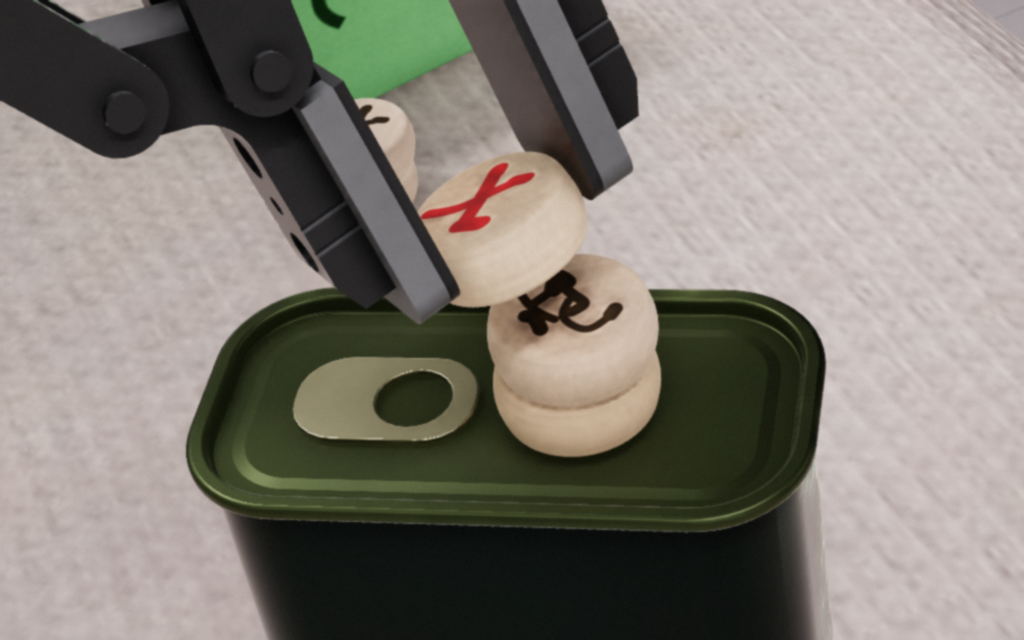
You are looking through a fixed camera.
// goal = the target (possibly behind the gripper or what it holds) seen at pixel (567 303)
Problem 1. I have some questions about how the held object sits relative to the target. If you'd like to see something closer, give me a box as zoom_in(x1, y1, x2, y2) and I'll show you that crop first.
zoom_in(330, 90, 780, 540)
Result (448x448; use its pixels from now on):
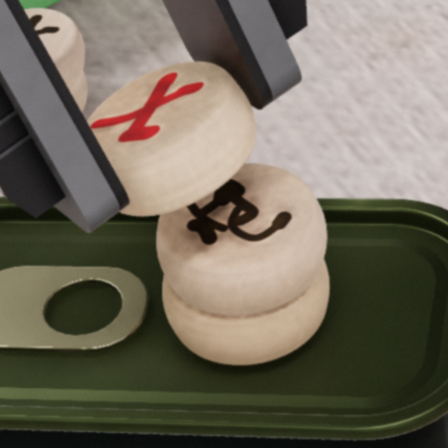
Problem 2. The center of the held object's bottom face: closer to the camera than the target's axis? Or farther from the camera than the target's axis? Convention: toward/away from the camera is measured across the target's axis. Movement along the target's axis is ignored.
Closer
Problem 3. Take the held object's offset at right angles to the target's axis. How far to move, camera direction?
2.9 mm away from the camera.
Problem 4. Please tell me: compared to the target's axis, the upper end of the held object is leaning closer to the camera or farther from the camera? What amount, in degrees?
Farther, 10°
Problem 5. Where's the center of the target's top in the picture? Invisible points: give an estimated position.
(236, 212)
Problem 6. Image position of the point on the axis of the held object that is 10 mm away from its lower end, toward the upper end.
(152, 110)
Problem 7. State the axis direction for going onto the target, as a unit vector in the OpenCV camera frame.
[0.15, 0.73, 0.66]
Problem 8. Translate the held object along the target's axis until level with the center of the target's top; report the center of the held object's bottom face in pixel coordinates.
(196, 234)
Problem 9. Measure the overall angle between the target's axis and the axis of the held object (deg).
18°
